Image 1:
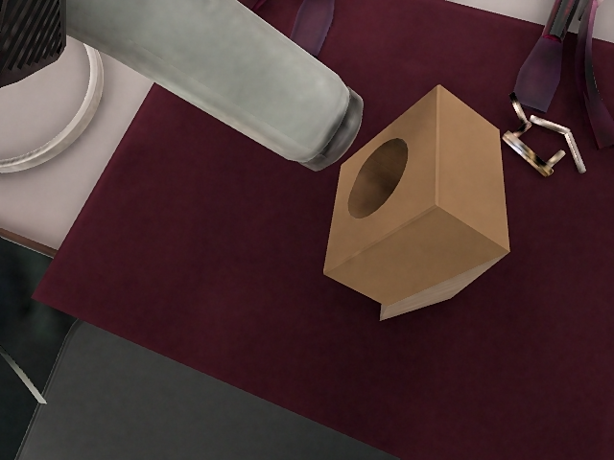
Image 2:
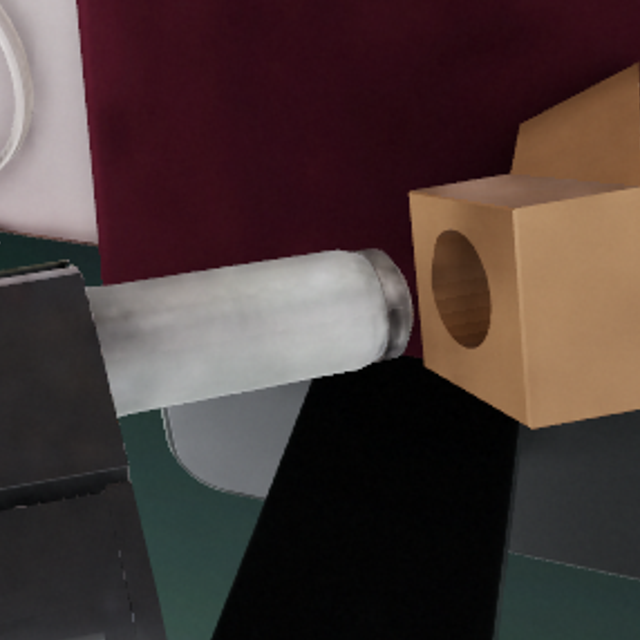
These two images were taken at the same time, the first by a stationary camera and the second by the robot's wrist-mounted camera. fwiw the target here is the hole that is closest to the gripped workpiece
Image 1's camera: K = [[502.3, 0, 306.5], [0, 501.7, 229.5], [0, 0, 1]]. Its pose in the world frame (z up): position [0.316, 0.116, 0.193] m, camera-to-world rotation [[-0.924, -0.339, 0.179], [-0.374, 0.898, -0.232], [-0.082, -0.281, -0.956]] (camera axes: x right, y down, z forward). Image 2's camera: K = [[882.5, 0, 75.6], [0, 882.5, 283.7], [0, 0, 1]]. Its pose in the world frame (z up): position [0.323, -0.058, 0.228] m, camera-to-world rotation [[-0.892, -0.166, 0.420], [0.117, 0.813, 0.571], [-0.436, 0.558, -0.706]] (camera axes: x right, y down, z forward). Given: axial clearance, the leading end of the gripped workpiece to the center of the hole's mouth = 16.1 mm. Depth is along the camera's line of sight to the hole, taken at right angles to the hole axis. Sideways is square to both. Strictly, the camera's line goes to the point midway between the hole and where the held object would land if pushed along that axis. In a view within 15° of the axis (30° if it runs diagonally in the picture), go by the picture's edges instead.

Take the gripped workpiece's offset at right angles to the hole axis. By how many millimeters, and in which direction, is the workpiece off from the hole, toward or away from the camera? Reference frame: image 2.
4.8 mm toward the camera

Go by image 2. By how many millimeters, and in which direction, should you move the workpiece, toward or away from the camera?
4.8 mm away from the camera
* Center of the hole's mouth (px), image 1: (376, 178)
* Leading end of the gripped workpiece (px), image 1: (342, 138)
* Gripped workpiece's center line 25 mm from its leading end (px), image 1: (264, 86)
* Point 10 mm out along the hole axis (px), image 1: (348, 161)
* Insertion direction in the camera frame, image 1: [0.82, 0.44, 0.38]
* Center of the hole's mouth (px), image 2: (458, 289)
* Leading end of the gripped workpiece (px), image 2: (395, 300)
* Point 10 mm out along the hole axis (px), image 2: (413, 296)
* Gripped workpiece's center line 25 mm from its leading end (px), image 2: (279, 321)
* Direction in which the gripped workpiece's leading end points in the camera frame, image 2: [0.98, -0.17, 0.05]
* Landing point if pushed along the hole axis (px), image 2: (469, 287)
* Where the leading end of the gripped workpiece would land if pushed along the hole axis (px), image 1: (387, 167)

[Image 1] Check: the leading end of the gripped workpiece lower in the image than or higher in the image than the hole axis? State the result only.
Higher

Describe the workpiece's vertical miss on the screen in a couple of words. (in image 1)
Too far up

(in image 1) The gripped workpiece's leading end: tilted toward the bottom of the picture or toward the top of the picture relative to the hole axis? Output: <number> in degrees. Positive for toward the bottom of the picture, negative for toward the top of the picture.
0
